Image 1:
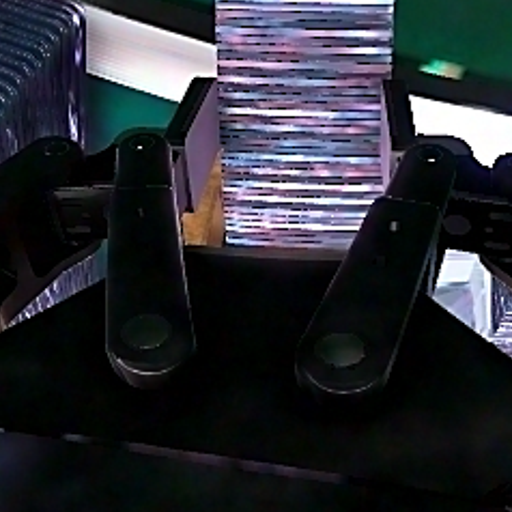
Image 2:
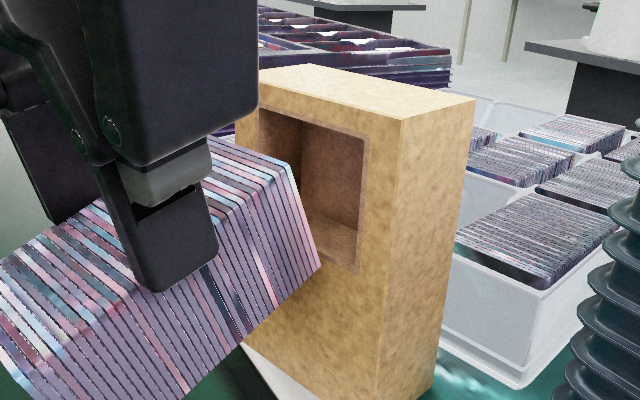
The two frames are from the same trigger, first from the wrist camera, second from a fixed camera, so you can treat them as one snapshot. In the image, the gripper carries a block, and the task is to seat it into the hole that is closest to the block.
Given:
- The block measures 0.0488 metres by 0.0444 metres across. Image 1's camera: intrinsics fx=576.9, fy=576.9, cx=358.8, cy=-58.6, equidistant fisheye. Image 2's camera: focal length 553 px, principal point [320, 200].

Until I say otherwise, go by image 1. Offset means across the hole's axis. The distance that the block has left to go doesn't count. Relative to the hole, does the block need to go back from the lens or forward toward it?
Forward toward the lens, 3.1 mm.
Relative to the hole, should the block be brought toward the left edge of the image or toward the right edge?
It should be brought toward the left edge.
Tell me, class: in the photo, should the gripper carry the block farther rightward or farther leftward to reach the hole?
It should carry it farther leftward.
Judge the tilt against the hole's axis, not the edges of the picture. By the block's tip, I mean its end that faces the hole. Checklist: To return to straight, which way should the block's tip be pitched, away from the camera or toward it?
The tip should be pitched 21° away from the camera.
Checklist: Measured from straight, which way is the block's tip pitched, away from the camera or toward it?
The tip is pitched 21° toward the camera.
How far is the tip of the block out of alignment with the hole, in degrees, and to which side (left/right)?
2 degrees, left
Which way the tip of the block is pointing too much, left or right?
It points too much to the left.
